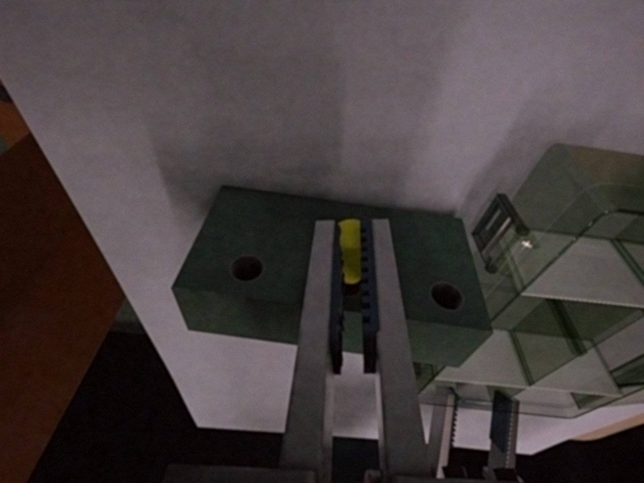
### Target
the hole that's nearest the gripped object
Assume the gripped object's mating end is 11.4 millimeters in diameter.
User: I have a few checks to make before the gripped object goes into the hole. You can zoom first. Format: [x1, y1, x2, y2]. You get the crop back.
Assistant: [290, 210, 390, 310]
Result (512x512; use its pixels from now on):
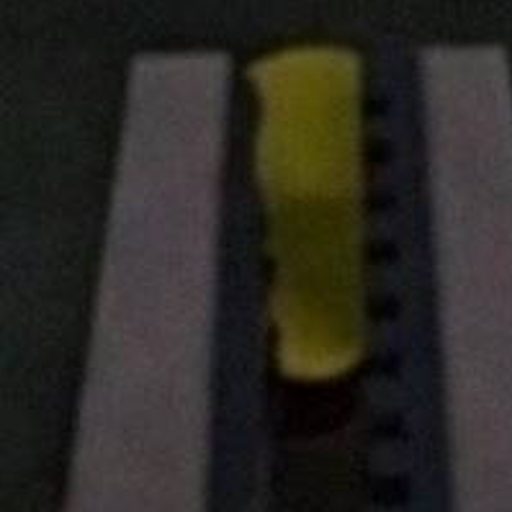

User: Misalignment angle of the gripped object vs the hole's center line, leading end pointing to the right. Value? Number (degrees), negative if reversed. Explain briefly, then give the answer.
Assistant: Leading end at (308, 339)
20 mm back along its center line: (316, 162)
If it were straight, that would be at (357, 156)
The difference has a component of 38.3 px to the left
At about 15.4 px/mm, that's 38.3 / 15.4 = 2.5 mm
Its tail end leans asin(2.5 / 20) = 7° that way, so its leading end points to the right
=> 7

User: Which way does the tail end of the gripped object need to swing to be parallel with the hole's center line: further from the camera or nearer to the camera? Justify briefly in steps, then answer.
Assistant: Leading end at (308, 339)
20 mm back along its center line: (316, 162)
If it were straight, that would be at (357, 156)
The difference has a component of 14.1 px nearer to the camera
At about 11.0 px/mm, that's 14.1 / 11.0 = 1.3 mm
Its tail end leans asin(1.3 / 20) = 4° that way, so its leading end points further from the camera
=> Further

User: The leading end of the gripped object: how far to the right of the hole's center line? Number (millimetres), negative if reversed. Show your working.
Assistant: Leading end at (308, 339), hole at (292, 369)
Gap along the axis ≈ 3.8 mm
Pushed straight in, it lands at (300, 369)
Its miss has a component of 8.2 px to the right
Scale that way ≈ 13.31 px/mm
Offset = 8.2 / 13.31 = 0.6 mm
=> 0.6

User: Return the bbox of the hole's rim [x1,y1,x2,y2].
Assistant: [212, 305, 372, 438]

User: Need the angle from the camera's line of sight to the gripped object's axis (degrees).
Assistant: 35°

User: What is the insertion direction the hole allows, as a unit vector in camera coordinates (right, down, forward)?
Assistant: [-0.10, 0.67, 0.73]

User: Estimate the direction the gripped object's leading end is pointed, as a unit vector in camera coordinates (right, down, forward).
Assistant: [0.04, 0.65, 0.75]

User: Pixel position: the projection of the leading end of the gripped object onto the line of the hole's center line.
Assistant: (300, 339)
